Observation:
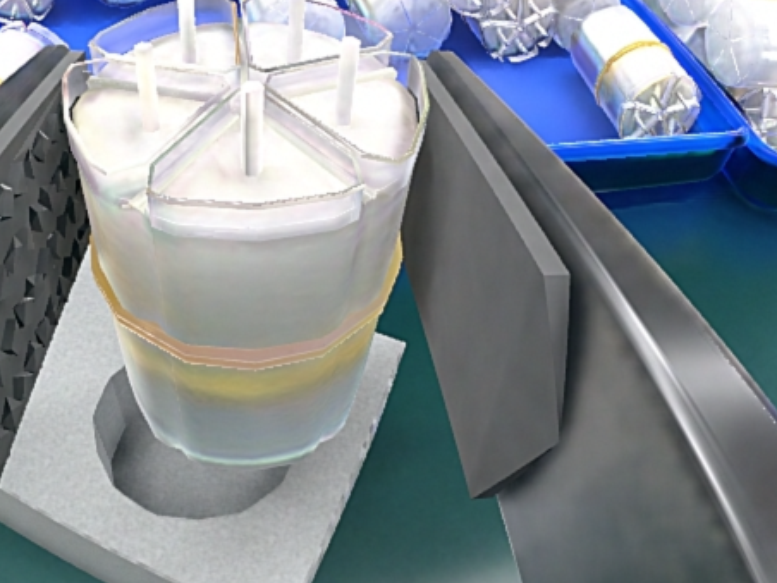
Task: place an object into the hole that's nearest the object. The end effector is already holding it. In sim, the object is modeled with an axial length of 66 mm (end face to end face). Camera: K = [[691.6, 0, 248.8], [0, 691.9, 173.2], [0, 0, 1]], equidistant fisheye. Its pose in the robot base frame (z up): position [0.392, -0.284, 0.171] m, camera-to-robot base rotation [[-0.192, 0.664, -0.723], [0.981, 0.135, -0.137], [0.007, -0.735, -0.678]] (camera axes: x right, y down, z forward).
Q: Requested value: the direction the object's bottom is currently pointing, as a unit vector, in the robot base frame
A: [0.01, 0.00, -1.00]

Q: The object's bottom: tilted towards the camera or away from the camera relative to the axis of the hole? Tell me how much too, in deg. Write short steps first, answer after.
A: Bottom at (245, 372)
50 mm back along its center line: (245, 141)
If it were straight, that would be at (246, 144)
The difference has a component of 2.7 px away from the camera
At about 5.65 px/mm, that's 2.7 / 5.65 = 0.5 mm
Its top leans asin(0.5 / 50) = 1° that way, so its bottom points towards the camera
Final answer: 1 deg towards

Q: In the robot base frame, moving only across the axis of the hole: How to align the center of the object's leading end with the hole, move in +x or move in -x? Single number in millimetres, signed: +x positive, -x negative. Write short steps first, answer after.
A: Move right ≈ -9.4 mm, along [-0.27, 0.96, 0.00]
Move away from the camera ≈ 2.9 mm, along [-0.96, -0.27, 0.00]
x: -9.4 × -0.27 + 2.9 × -0.96 = -0.2 mm
Final answer: -0.2

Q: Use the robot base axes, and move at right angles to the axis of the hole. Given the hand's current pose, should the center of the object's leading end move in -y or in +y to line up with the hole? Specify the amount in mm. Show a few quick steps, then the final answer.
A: Move right ≈ -9.4 mm, along [-0.27, 0.96, 0.00]
Move away from the camera ≈ 2.9 mm, along [-0.96, -0.27, 0.00]
y: -9.4 × 0.96 + 2.9 × -0.27 = -9.8 mm
Final answer: 9.8 mm -y

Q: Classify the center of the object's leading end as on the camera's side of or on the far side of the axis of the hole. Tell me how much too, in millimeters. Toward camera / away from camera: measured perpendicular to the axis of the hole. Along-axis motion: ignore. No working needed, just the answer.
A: 2.9 mm to the camera's side
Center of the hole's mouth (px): (196, 422)
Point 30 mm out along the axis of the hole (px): (186, 340)
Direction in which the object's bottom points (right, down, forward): [0.00, 0.74, 0.67]
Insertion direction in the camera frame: [-0.01, 0.74, 0.68]
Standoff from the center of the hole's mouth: 23.4 mm
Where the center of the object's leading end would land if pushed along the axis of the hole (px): (245, 432)
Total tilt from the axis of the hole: 1 deg
